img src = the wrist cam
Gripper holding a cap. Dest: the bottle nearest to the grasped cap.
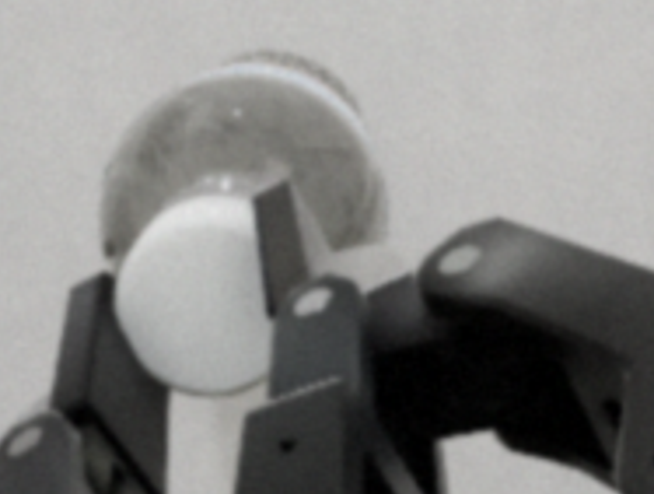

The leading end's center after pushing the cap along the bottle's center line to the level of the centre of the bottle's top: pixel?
(229, 253)
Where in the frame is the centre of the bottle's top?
(226, 262)
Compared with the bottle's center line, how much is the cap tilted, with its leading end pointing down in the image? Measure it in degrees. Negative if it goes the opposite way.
0
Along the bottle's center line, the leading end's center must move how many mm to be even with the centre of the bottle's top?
Hard to tell when looking along the axis: about 14 to 37 mm. A side view would help.
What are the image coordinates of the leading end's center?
(216, 286)
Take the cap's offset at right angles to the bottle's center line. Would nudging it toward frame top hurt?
Yes
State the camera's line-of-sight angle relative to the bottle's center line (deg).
13
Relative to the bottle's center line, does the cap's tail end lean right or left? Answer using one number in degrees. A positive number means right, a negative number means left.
0
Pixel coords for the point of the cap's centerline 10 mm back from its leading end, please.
(210, 301)
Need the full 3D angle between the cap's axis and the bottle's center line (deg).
0
